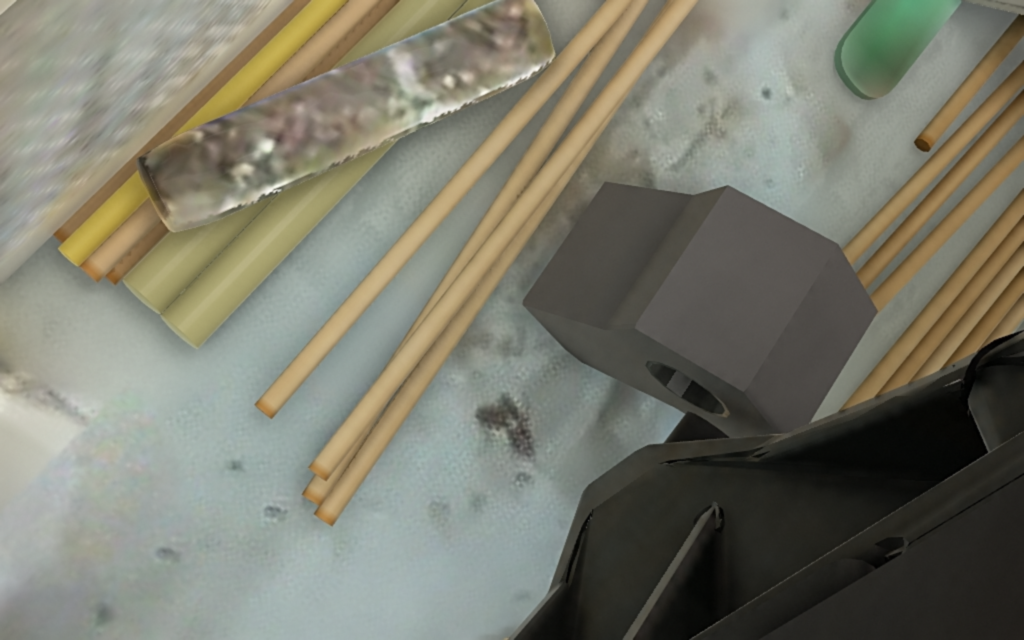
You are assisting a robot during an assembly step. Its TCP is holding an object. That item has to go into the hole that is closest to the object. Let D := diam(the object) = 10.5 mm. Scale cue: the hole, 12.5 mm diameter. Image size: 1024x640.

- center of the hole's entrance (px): [687, 389]
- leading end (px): [717, 434]
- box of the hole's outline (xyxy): [649, 363, 725, 414]
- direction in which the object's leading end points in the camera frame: [0.62, -0.78, 0.12]
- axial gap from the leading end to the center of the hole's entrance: 4.1 mm
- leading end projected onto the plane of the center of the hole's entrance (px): [733, 410]
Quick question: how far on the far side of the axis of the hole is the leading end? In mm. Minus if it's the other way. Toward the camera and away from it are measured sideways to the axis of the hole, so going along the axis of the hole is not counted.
-3.8
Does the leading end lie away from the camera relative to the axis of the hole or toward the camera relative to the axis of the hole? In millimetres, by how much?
toward, 3.8 mm
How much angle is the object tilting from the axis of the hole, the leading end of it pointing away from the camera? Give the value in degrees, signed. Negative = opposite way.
-4
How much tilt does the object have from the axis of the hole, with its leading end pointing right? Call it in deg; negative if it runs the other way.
5
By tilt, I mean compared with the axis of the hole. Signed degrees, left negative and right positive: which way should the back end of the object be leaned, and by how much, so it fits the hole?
+5°
